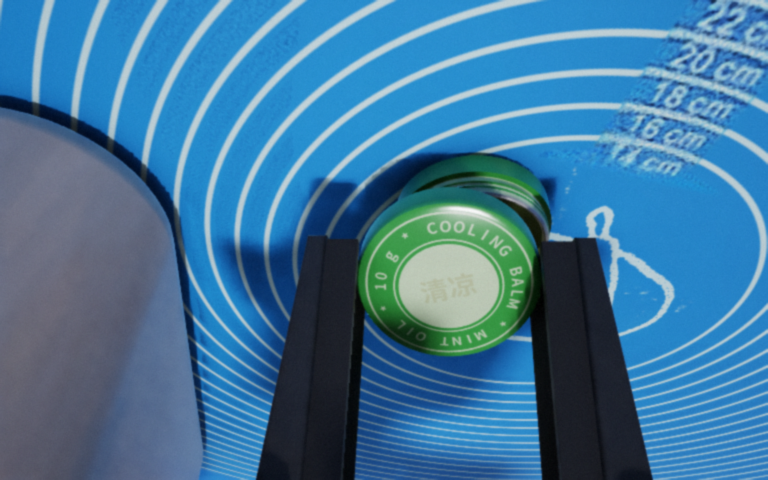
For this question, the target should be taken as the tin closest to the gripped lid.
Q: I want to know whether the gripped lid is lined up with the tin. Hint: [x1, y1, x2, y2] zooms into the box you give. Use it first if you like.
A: [240, 50, 650, 460]
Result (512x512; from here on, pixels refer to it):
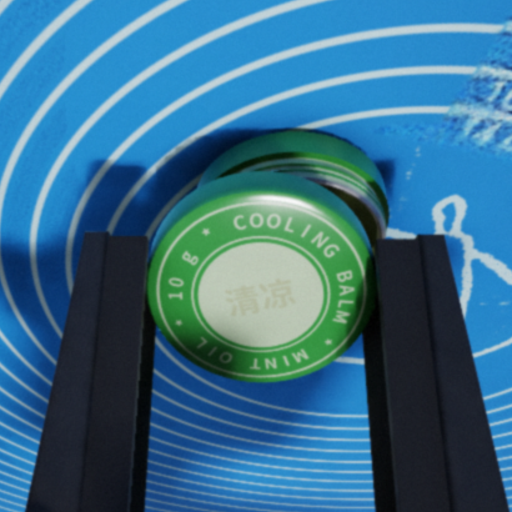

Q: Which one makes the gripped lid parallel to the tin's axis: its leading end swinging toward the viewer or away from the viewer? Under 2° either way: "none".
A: toward

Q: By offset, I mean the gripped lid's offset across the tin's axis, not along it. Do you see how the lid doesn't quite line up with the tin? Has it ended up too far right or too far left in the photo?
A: It's ended up too far left.

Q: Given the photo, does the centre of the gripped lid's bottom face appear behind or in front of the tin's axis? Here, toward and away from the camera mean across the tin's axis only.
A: in front

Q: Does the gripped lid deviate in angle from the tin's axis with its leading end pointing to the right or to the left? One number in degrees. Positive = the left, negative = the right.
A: +1
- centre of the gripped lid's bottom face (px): [259, 273]
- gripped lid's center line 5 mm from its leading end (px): [259, 286]
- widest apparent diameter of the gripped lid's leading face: 223 px
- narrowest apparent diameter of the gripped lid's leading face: 190 px
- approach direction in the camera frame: [0.07, -0.75, 0.66]
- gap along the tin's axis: 10.9 mm
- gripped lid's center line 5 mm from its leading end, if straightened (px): [259, 292]
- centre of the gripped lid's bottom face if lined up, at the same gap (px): [293, 284]
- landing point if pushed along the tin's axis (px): [258, 234]
